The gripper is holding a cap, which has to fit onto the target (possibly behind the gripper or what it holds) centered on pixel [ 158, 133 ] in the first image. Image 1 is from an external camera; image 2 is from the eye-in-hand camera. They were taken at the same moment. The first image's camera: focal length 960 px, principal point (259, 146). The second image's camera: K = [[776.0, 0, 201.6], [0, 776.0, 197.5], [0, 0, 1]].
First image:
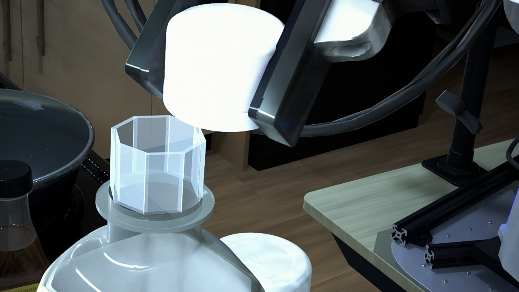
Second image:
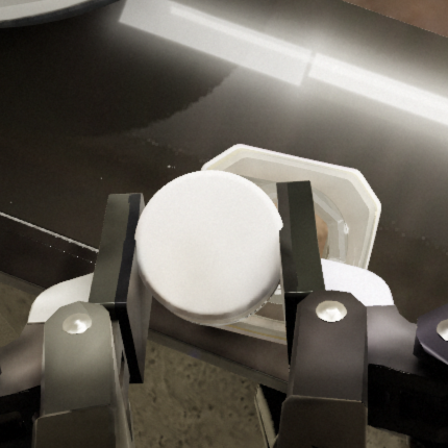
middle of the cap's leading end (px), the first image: (224, 100)
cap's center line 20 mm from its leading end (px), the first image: (229, 30)
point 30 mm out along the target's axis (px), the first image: (161, 29)
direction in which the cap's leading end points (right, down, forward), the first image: [-0.08, 0.84, 0.53]
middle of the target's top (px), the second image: (294, 242)
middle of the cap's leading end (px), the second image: (215, 255)
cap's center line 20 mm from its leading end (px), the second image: (208, 246)
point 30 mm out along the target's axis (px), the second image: (308, 240)
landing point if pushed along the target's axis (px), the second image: (215, 255)
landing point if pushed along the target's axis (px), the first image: (221, 151)
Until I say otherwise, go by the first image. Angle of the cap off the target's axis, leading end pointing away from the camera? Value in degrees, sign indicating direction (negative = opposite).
6
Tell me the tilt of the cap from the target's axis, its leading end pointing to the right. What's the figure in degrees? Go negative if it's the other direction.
0
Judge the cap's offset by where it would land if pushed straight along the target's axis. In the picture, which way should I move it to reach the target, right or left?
left
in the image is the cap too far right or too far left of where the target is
too far right
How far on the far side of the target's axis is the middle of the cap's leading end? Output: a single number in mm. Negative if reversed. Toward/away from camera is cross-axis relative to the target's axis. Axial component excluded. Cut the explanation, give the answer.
-9
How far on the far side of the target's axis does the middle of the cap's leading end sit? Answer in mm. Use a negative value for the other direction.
-9
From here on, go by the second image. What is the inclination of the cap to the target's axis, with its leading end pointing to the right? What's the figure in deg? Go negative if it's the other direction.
3
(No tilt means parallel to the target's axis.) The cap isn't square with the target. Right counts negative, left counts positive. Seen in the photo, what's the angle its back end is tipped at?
3°
